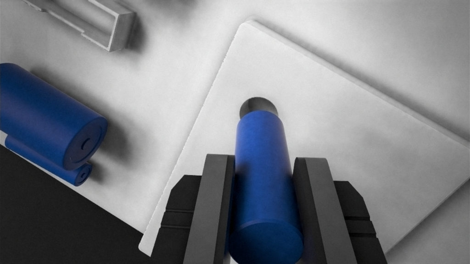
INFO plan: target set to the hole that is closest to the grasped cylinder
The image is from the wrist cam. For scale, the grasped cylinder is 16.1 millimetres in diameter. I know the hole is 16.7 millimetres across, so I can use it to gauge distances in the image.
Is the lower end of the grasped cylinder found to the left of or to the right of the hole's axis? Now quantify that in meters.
0.007 m right
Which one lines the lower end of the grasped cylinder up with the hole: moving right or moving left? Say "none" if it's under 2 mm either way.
Left
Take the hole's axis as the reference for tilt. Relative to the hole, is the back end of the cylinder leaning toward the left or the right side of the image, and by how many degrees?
Toward the right side, 15.0 degrees
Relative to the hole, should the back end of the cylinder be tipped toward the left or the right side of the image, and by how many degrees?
Toward the left side, 15.0 degrees
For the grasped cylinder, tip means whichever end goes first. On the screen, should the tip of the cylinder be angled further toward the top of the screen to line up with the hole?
No
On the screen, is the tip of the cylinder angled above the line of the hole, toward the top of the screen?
Yes
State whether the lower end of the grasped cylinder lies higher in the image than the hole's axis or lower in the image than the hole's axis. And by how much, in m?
0.006 m higher
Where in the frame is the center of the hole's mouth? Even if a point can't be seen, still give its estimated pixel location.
x=258, y=116
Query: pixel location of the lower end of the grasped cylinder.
x=260, y=131
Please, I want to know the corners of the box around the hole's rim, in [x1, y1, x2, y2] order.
[239, 97, 278, 134]
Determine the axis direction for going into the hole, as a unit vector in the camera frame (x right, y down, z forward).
[0.30, -0.40, 0.87]
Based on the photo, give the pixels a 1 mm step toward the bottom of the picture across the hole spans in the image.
2.2
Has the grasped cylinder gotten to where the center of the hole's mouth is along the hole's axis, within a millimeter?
No
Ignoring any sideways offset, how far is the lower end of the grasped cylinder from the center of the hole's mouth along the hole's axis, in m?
0.028 m
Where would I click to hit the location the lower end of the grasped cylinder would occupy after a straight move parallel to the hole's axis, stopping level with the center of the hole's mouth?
x=276, y=104
